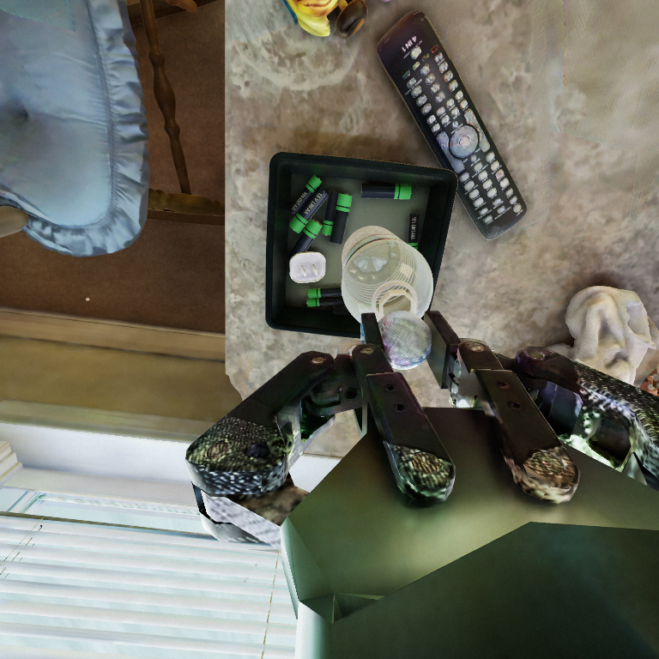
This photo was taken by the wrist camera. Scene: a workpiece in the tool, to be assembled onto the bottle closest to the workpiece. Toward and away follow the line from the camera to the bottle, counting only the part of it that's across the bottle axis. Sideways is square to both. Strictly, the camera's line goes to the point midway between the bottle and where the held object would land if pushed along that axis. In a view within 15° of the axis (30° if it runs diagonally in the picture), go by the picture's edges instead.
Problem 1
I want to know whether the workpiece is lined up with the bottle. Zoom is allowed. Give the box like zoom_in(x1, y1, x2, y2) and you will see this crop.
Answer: zoom_in(330, 270, 450, 390)
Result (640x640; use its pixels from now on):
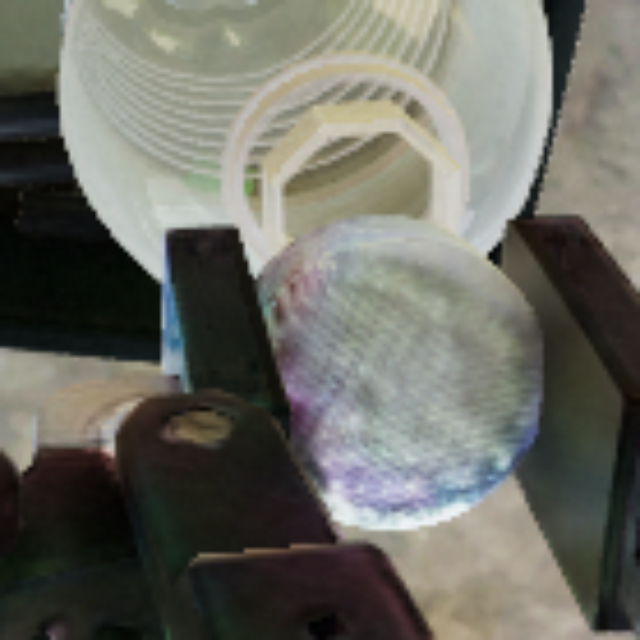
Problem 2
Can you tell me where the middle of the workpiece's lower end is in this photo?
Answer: [373, 359]
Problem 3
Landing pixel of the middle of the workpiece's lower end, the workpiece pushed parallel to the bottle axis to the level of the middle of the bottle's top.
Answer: [322, 238]
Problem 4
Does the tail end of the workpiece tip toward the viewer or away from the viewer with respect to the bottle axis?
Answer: toward
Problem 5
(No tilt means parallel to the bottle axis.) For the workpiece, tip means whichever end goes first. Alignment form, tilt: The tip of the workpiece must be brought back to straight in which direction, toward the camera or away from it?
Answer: The tip must be brought back 8° toward the camera.
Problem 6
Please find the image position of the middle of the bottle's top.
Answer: [363, 211]
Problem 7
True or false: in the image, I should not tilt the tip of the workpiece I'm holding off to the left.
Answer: True
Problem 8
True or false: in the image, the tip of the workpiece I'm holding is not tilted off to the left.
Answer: False
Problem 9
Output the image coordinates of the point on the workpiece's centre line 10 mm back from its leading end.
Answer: [395, 387]
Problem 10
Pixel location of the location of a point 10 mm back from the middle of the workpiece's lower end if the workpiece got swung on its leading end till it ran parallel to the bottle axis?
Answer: [392, 405]
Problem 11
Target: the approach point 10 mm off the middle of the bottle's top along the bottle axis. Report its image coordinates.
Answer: [379, 243]
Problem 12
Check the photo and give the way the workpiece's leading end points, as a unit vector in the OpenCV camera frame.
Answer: [0.02, -0.22, 0.97]
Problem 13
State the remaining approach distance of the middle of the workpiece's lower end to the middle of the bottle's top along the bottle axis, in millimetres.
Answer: 32.9 mm
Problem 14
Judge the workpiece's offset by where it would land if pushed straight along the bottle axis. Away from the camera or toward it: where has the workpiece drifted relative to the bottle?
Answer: Away from it
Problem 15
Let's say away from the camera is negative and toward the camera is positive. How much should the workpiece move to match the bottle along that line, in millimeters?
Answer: +0.8 mm
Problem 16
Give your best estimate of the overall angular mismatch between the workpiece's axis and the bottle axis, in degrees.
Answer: 9°
